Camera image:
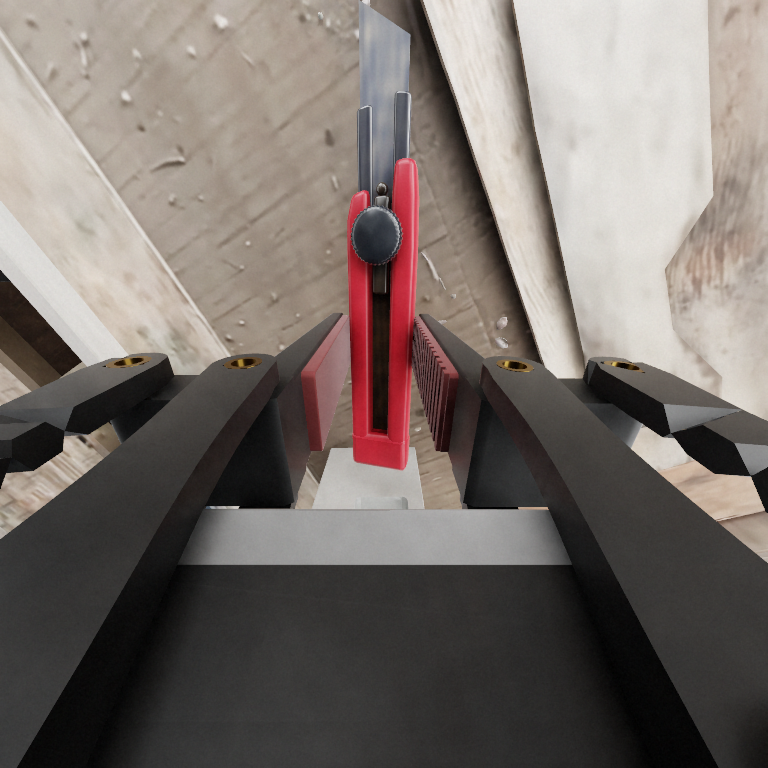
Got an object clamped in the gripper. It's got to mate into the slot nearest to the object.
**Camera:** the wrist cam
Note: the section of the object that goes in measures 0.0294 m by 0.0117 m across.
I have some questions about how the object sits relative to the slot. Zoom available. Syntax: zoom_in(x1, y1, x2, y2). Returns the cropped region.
zoom_in(210, 320, 500, 610)
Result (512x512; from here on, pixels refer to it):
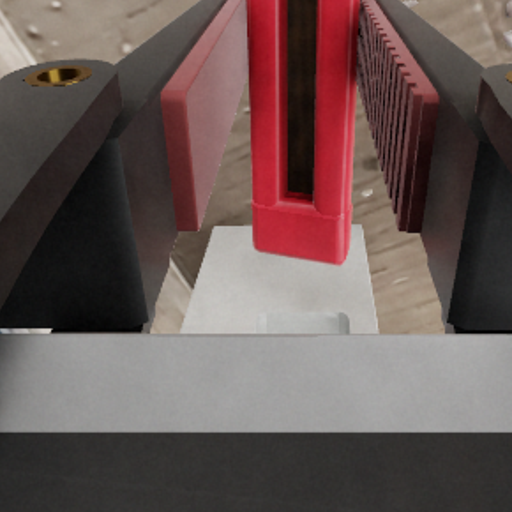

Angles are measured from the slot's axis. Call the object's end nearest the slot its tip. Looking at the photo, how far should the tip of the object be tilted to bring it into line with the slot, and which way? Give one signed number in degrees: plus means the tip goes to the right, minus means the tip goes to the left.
1.7°

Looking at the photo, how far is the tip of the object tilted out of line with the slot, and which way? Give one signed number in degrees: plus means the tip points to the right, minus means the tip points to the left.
-1.7°

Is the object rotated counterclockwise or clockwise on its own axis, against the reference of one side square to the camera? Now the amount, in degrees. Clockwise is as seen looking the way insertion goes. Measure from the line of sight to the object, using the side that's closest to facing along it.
15.9° clockwise

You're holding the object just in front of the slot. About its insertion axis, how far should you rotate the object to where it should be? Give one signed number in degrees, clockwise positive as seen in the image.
-14.7°

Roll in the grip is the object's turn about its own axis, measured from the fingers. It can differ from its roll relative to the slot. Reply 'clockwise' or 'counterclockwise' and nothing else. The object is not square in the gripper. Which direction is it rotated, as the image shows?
clockwise

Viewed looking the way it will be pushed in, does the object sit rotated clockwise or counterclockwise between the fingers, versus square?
clockwise

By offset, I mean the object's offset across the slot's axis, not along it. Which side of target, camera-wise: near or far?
Far.
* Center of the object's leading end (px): (301, 251)
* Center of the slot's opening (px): (302, 327)
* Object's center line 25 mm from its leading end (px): (301, 179)
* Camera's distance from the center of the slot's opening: 16.7 cm
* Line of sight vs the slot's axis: 44.0°
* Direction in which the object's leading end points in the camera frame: [-0.01, 0.94, 0.34]
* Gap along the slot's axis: 26 mm
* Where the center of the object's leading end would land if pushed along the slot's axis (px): (302, 315)
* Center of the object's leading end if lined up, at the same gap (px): (300, 262)
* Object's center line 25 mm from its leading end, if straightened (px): (299, 180)
